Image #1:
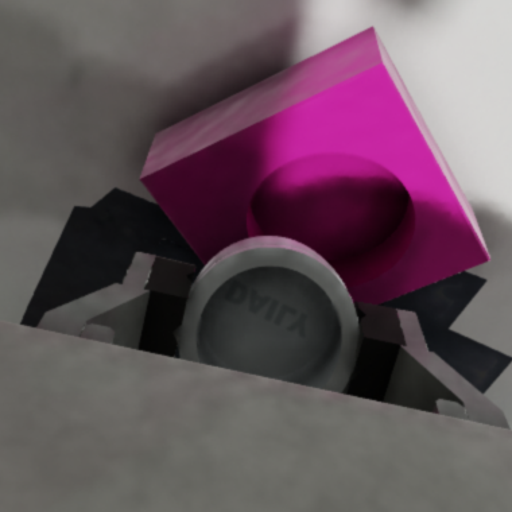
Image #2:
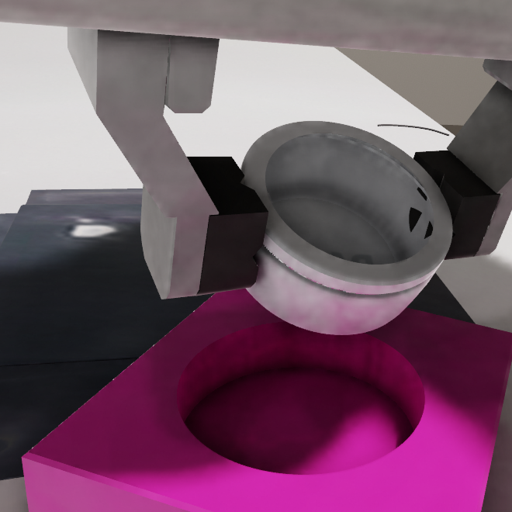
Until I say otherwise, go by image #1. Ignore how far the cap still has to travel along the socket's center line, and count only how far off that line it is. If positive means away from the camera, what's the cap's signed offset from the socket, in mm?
+15.9 mm
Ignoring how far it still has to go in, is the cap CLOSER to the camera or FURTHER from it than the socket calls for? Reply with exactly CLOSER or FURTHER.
FURTHER
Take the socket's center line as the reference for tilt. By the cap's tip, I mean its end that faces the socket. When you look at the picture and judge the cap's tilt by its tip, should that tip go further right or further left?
The tip should go further right.
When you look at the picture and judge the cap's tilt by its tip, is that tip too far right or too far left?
The tip is too far left.
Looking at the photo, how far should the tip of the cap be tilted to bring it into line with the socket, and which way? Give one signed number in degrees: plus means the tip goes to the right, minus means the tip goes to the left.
4.3°
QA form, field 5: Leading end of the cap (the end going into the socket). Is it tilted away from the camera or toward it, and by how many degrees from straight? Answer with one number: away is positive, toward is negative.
26.6°
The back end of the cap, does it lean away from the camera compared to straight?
No
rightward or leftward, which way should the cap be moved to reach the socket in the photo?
rightward
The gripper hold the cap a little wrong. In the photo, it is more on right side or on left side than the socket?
Left side
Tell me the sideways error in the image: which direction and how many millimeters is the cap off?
Left, 16.0 mm
